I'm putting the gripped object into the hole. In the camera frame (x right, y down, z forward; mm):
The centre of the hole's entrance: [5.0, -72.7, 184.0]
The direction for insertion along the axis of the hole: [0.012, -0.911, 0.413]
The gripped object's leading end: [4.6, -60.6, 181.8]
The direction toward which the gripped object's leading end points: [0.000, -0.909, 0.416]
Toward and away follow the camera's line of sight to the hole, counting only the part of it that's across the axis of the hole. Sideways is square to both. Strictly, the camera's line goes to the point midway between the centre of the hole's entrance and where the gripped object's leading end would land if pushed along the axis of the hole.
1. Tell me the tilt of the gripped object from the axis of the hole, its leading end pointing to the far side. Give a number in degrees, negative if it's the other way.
0

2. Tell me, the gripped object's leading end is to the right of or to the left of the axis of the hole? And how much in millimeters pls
0.3 mm left

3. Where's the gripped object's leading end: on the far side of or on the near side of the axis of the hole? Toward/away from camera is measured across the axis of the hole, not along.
Far side

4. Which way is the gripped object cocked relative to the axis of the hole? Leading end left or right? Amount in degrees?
1° left
